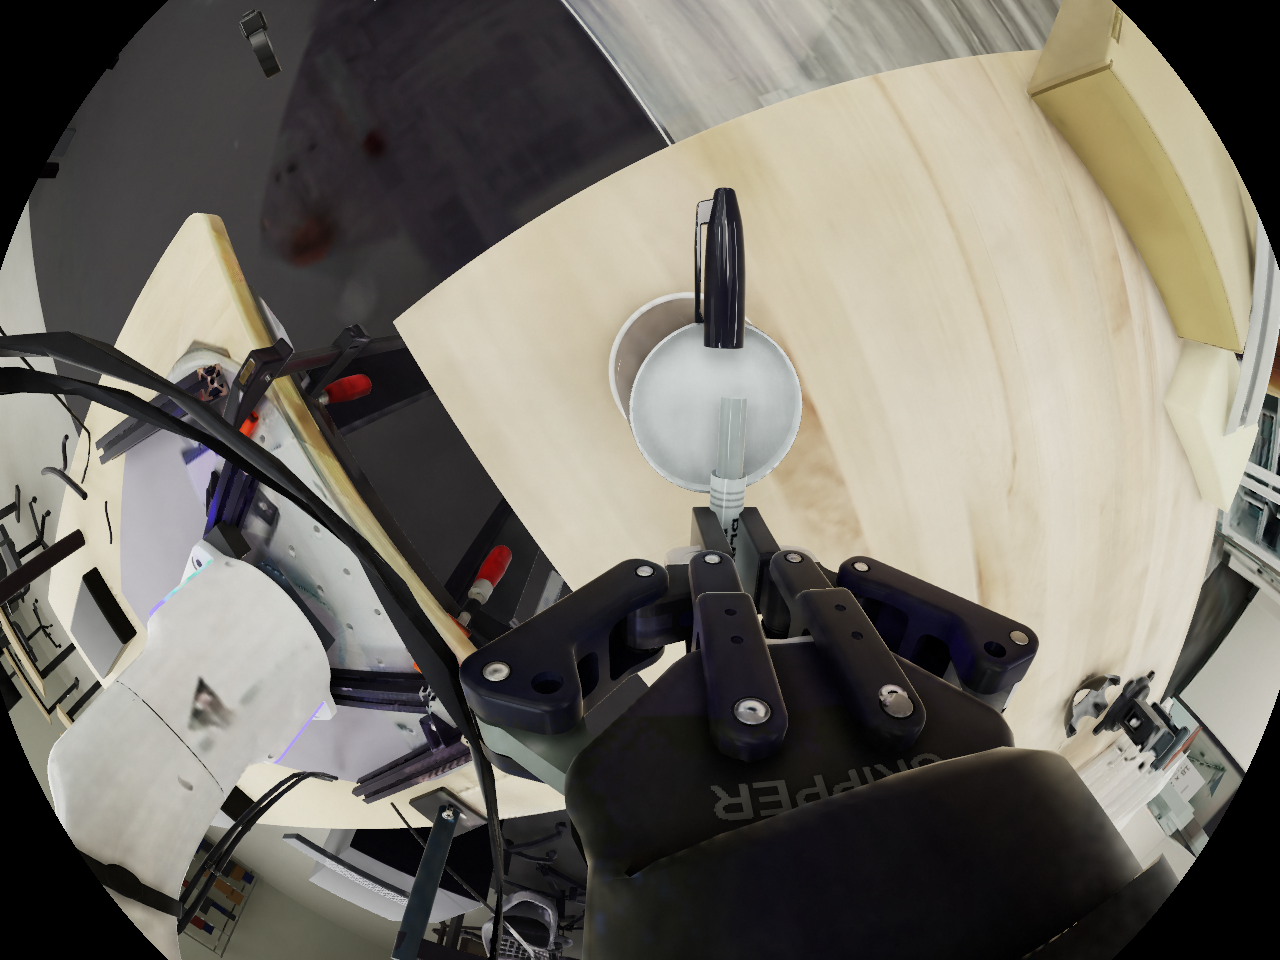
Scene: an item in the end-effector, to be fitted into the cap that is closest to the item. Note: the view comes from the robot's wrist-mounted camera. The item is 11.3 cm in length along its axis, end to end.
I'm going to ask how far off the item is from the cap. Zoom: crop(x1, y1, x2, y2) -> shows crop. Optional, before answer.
crop(660, 320, 830, 490)
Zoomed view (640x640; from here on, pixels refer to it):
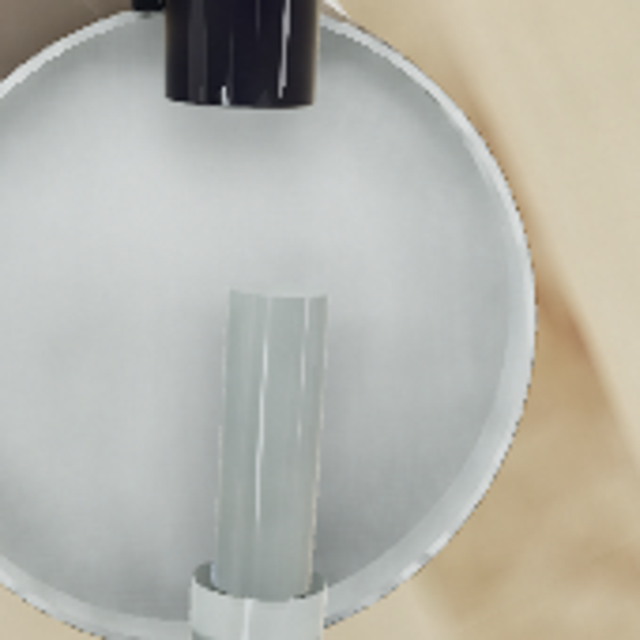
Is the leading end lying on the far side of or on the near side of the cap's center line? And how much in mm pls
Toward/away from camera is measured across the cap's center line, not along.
Unclear from this view: probably between 0 mm and 17 mm to the far side. A closer look or another angle would help.
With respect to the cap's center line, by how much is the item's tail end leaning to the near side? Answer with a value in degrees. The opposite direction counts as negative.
+2
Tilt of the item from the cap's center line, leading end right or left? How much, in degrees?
0°
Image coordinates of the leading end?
(278, 288)
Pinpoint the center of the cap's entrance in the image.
(239, 102)
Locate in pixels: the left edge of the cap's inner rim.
(177, 100)
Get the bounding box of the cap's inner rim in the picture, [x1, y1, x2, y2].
[177, 97, 300, 108]
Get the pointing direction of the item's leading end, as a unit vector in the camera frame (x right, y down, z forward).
[0.01, -0.94, -0.33]
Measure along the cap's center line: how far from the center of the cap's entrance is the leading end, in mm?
16 mm
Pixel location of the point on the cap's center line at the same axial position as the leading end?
(233, 291)
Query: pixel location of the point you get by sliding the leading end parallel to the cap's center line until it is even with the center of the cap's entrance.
(285, 102)
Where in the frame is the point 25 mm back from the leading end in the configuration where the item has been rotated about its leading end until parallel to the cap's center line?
(262, 560)
